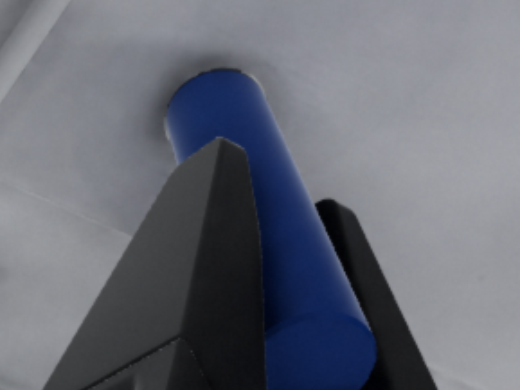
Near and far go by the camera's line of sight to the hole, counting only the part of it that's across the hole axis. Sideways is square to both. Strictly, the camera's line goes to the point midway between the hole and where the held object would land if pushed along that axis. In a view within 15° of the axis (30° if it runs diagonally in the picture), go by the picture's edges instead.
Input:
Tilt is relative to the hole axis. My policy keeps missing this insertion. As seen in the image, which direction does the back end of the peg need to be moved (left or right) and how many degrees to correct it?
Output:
Right, 6 degrees
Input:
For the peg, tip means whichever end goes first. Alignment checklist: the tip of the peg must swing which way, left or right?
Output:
left
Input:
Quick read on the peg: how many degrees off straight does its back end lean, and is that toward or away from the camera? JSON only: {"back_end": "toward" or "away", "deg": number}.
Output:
{"back_end": "away", "deg": 2}
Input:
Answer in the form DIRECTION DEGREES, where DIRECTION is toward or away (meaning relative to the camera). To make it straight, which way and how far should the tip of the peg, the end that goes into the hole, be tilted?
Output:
away 2
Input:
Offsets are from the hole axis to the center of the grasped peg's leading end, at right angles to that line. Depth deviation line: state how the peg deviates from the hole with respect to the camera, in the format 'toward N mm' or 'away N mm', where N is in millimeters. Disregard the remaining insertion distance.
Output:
toward 3.2 mm
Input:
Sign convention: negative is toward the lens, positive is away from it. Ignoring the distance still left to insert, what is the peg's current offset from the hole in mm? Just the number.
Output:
-3.2
